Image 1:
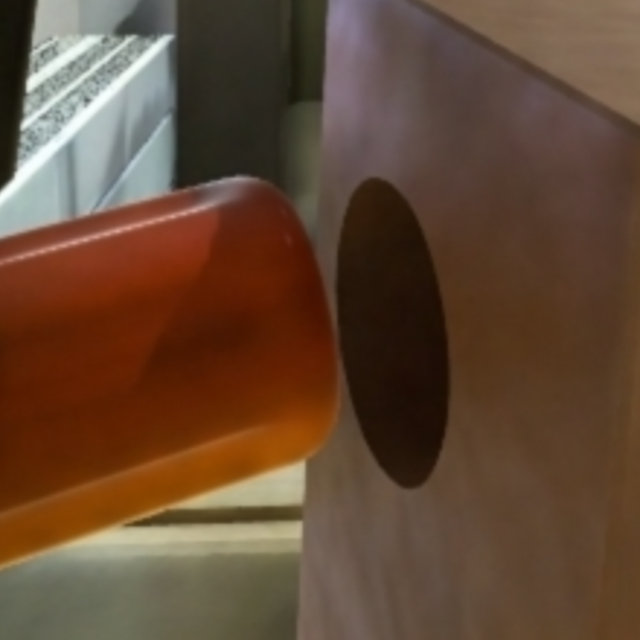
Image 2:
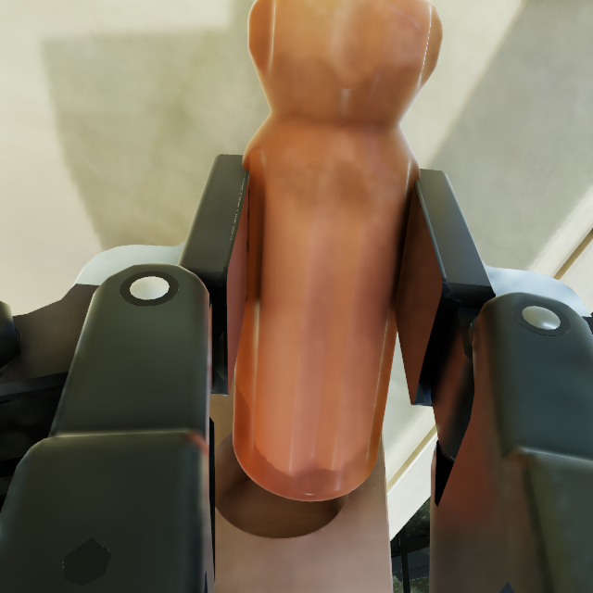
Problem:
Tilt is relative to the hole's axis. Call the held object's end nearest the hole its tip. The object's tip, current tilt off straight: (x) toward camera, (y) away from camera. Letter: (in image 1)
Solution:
x
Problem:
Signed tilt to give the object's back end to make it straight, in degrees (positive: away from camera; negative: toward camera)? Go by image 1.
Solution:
-6°
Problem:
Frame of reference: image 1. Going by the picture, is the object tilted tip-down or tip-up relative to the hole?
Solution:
tip-up
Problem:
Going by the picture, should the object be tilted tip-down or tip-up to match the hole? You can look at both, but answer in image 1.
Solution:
tip-down
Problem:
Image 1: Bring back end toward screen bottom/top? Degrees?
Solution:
Toward screen top, 8°
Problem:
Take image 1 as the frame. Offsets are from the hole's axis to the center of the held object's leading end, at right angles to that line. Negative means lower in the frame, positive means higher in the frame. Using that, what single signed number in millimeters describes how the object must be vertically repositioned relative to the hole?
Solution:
-4.0 mm
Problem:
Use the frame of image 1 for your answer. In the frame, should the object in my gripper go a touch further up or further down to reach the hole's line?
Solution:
down
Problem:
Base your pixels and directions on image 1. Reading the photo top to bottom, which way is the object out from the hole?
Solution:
Toward the top
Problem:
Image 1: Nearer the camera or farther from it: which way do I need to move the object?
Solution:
Nearer the camera.
